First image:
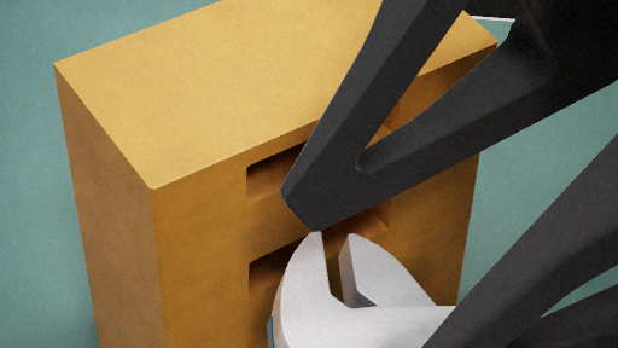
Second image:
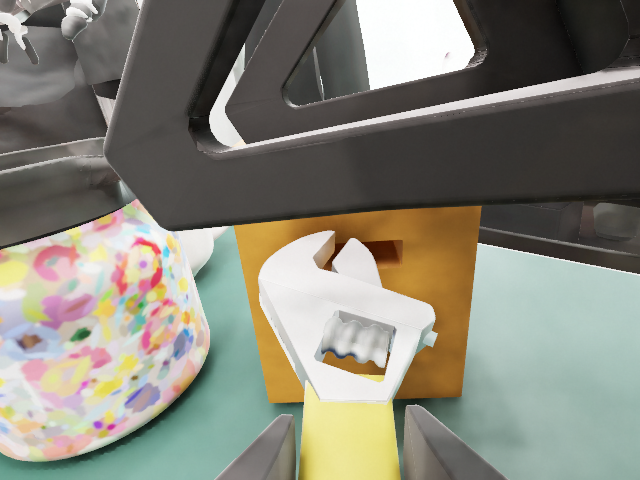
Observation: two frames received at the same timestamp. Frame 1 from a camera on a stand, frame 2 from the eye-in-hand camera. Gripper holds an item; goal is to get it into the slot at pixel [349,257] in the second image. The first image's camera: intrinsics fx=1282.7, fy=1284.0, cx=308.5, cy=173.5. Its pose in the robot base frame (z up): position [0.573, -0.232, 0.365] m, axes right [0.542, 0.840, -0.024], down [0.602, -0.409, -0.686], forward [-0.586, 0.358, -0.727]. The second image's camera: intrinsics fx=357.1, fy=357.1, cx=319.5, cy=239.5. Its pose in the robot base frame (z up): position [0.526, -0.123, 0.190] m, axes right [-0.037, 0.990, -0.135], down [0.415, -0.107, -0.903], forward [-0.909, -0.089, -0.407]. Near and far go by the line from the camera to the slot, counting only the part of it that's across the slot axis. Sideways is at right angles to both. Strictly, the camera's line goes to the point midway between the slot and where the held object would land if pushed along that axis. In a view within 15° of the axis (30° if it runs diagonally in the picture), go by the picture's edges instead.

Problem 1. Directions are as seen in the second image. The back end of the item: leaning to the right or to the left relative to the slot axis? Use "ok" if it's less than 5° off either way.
ok

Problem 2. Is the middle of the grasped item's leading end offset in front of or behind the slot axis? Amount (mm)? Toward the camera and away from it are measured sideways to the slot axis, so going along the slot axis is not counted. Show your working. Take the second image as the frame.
The second image: leading end at (326, 240), slot at (349, 257)
The first image: leading end at (304, 243), slot at (320, 245)
Let g be the gap along the axis, d the offset away from the second image's camera, and s the offset to the right in the second image
s ≈ -8.3 mm
In the second image it looks -6.7 mm out along the axis: 0.46 g + 0.89 d + 0.06 s = -6.7
In the first image it looks -2.8 mm out along the axis: 0.84 g + 0.48 d + 0.27 s = -2.8
Solving: g = 4.7 mm, d = -9.4 mm
Answer: 9.4 mm in front

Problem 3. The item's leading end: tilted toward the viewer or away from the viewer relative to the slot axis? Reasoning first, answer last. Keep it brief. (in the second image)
If it were straight, the item would be seen about 25° from end-on
It's seen about 38° from end-on
Its back end leans 38 - 25 = 13° away from the viewer, so its leading end points toward the viewer
Answer: Toward

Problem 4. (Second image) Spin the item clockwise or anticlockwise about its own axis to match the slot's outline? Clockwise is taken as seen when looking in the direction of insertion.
Anticlockwise
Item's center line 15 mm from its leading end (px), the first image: (337, 294)
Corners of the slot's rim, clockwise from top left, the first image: (247, 263), (391, 195), (388, 229), (248, 296)
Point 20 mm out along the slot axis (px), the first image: (367, 299)
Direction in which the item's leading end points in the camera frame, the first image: [-0.51, -0.75, 0.42]
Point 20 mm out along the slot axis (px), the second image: (351, 283)
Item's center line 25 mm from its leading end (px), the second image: (324, 289)
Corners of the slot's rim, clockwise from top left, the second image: (294, 246), (402, 239), (402, 267), (298, 273)
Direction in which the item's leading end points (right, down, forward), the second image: [0.04, -0.61, 0.79]
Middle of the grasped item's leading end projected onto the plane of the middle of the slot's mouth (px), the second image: (327, 235)
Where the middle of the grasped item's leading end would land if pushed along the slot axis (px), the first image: (294, 231)
